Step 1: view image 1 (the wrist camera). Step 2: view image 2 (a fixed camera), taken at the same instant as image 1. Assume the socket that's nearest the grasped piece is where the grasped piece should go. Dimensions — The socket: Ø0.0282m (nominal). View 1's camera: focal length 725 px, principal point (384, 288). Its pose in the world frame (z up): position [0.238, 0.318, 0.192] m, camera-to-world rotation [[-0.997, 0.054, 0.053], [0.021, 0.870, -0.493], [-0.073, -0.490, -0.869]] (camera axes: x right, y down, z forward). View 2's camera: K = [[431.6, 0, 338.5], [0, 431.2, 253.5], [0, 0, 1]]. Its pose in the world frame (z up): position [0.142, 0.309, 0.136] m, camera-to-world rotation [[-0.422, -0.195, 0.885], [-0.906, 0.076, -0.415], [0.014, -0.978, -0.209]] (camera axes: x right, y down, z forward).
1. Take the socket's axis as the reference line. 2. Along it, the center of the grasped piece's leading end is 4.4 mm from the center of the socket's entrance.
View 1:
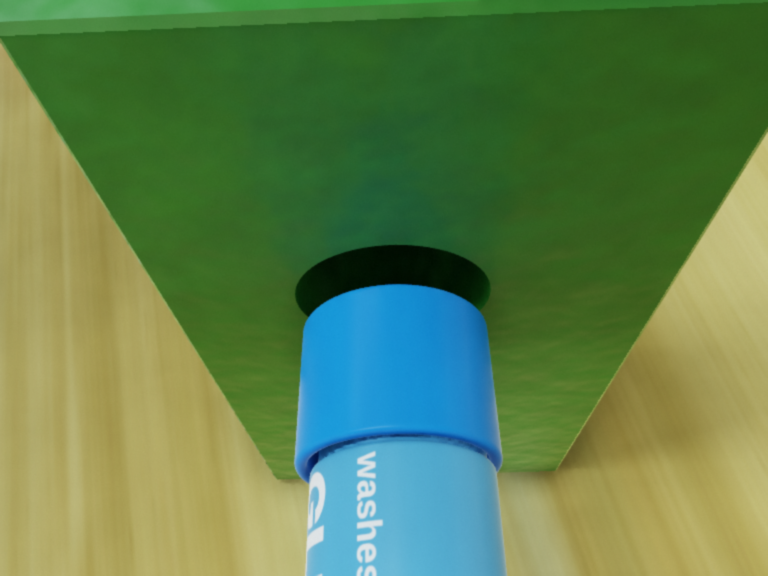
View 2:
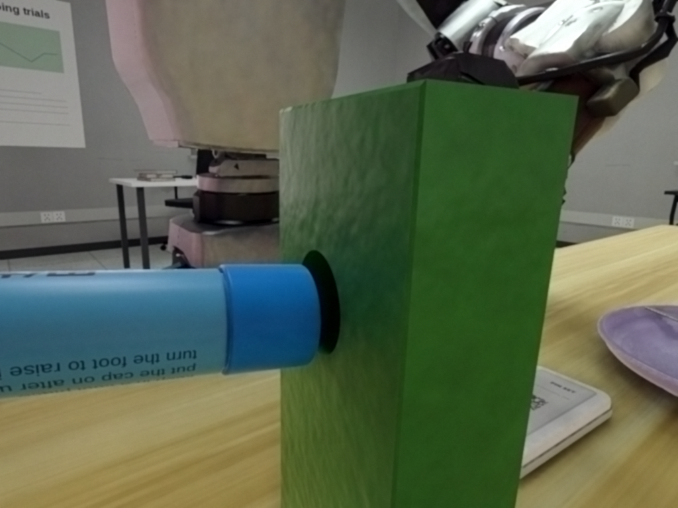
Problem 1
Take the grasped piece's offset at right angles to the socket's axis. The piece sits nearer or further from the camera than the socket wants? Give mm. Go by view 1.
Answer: Further, 3 mm.

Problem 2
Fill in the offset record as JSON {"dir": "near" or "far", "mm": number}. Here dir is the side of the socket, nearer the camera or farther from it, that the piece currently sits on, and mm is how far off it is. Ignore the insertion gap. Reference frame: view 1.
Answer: {"dir": "far", "mm": 3}

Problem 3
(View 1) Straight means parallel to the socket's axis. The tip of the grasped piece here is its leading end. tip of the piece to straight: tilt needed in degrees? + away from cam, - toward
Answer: -4°

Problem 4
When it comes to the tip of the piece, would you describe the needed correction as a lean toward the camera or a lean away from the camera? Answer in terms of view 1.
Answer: Toward

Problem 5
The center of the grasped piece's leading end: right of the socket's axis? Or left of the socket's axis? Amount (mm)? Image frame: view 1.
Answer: 0 mm
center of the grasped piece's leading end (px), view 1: (394, 332)
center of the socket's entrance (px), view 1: (392, 296)
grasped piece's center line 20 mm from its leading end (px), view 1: (398, 465)
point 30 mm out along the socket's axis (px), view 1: (399, 507)
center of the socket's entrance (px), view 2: (317, 302)
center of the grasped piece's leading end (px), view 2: (301, 314)
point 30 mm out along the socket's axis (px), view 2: (198, 317)
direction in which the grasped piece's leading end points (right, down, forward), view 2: [0.90, 0.00, 0.43]
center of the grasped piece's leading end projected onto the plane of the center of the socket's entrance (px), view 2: (317, 312)
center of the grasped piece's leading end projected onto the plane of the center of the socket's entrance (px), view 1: (394, 305)
